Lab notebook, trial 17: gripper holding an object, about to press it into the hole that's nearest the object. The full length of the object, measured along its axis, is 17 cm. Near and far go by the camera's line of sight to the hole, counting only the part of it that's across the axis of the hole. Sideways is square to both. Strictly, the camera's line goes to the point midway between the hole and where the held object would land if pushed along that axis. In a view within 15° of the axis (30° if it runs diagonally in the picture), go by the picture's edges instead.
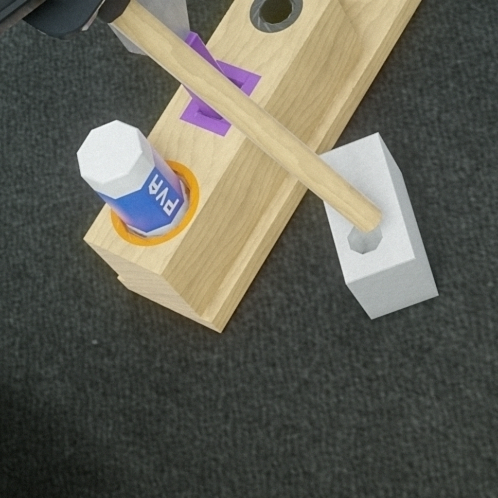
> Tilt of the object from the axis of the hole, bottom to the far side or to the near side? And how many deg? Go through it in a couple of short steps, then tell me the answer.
If it were straight, the object would be seen about 32° from end-on
It's seen about 55° from end-on
Its rear end leans 55 - 32 = 23° to the far side, so its bottom points to the near side
Final answer: 23 degrees to the near side

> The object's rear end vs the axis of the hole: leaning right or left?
left

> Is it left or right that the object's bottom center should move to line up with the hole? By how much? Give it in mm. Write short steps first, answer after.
Bottom at (371, 221), hole at (364, 237)
Gap along the axis ≈ 8.1 mm
Pushed straight in, it lands at (378, 230)
Its miss has a component of 14.7 px right
Scale that way ≈ 2.76 px/mm
Offset = 14.7 / 2.76 = 5.3 mm
Final answer: 5.3 mm left

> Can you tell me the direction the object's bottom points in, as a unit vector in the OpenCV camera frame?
[0.67, 0.52, 0.53]

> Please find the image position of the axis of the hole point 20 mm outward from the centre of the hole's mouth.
(348, 212)

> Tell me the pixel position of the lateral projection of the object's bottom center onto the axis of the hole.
(358, 227)

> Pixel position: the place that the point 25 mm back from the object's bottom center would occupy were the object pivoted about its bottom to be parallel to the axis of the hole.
(351, 189)
